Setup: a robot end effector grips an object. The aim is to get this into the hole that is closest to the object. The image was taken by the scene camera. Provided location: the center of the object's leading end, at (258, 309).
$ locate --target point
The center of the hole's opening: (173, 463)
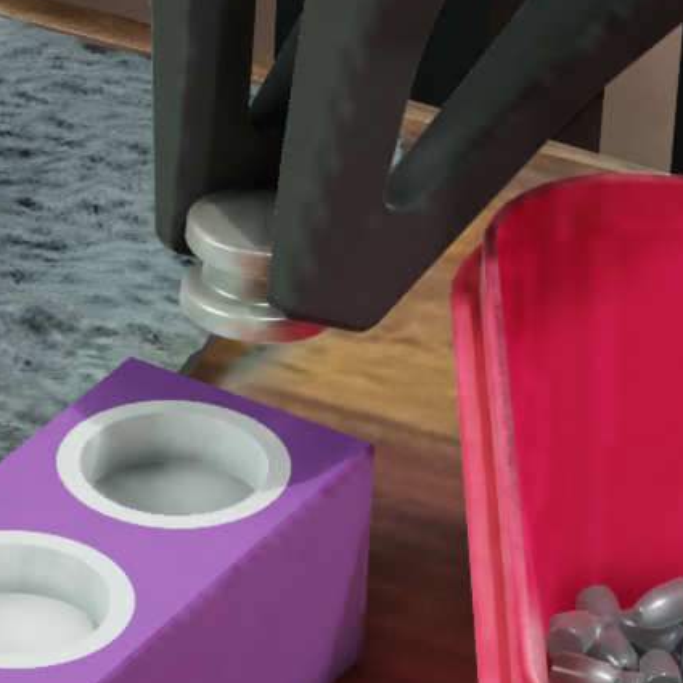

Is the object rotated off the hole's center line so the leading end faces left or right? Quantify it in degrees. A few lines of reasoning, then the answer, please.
Leading end at (258, 309)
10 mm back along its center line: (265, 225)
If it were straight, that would be at (261, 229)
The difference has a component of 4.2 px right
At about 9.4 px/mm, that's 4.2 / 9.4 = 0.4 mm
Its tail end leans asin(0.4 / 10) = 2° that way, so its leading end points left
Answer: left, 2°
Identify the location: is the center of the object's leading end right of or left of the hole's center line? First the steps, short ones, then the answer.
Leading end at (258, 309), hole at (173, 463)
Gap along the axis ≈ 22.3 mm
Pushed straight in, it lands at (250, 483)
Its miss has a component of 77.2 px right
Scale that way ≈ 9.13 px/mm
Offset = 77.2 / 9.13 = 8.5 mm
Answer: right
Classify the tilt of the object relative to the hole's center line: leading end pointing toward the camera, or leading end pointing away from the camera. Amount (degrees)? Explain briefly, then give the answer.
If it were straight, the object would be seen about 59° from end-on
It's seen about 64° from end-on
Its tail end leans 64 - 59 = 5° away from the camera, so its leading end points toward the camera
Answer: toward, 5°
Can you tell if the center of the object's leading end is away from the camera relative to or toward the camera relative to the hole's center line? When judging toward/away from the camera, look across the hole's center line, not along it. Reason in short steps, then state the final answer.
Leading end at (258, 309), hole at (173, 463)
Gap along the axis ≈ 22.3 mm
Pushed straight in, it lands at (250, 483)
Its miss has a component of 17.6 px toward the camera
Scale that way ≈ 4.98 px/mm
Offset = 17.6 / 4.98 = 3.5 mm
Answer: toward
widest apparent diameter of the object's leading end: 157 px
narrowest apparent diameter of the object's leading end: 69 px
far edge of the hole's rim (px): (176, 412)
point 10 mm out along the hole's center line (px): (176, 386)
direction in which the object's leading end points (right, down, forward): [-0.08, 0.89, 0.46]
